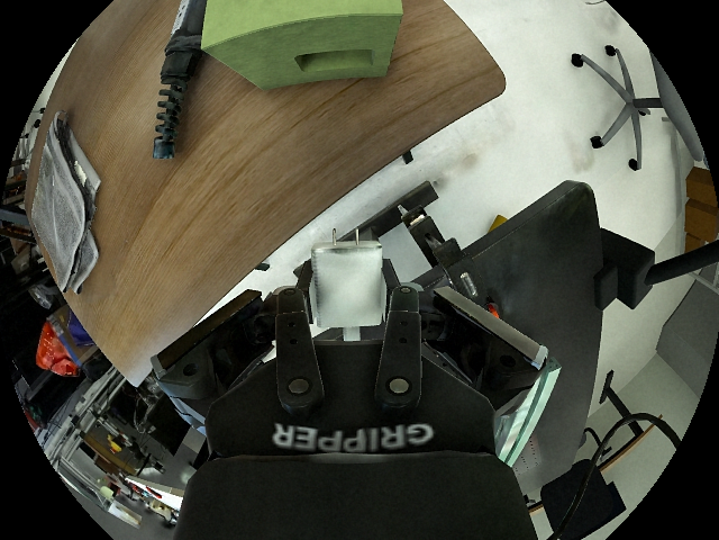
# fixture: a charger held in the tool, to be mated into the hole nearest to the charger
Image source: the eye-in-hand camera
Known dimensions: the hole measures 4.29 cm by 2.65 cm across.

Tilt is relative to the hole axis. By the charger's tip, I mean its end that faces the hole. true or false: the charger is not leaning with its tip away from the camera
false

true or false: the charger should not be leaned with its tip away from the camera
true

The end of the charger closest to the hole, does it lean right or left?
It leans right.

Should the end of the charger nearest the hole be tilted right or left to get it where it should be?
left

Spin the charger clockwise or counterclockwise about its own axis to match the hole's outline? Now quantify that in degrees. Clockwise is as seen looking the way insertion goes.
4 degrees counterclockwise

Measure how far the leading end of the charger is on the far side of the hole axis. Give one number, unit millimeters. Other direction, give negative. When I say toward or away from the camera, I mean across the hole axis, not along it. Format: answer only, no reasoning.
-3.4

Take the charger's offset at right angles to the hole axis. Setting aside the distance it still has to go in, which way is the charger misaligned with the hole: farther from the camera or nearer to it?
Nearer

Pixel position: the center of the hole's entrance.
[336, 60]

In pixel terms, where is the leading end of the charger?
[345, 228]

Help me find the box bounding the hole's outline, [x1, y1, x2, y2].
[292, 48, 375, 72]

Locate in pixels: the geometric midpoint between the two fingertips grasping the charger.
[347, 274]

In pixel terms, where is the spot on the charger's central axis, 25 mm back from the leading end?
[347, 271]

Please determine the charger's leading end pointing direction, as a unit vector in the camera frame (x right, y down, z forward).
[-0.03, -0.96, -0.28]

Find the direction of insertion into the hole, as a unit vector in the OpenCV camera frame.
[-0.05, -0.92, -0.38]

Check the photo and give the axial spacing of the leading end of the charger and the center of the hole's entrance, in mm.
98.8

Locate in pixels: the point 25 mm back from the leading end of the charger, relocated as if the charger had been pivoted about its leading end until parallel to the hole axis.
[348, 269]

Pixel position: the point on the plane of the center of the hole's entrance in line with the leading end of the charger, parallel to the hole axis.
[335, 58]
